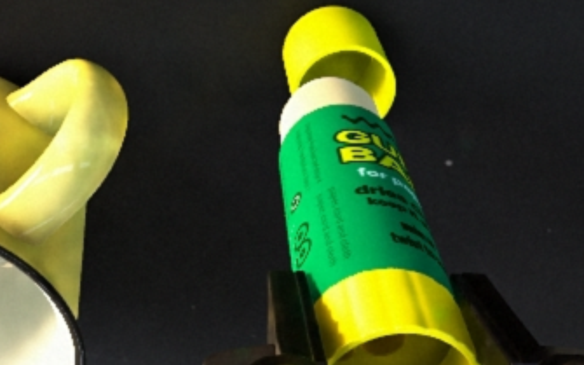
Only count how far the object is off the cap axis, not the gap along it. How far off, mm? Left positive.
6.5 mm
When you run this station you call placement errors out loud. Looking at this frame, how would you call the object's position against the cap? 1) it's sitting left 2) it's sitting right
1
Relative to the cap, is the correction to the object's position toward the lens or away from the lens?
Away from the lens
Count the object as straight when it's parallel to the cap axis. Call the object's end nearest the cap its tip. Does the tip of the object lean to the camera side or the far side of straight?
It leans to the far side, by 7°.
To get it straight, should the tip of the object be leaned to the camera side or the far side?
Lean it 7° to the camera side.
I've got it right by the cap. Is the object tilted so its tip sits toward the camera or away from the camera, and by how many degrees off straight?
Tip away from the camera, 7°
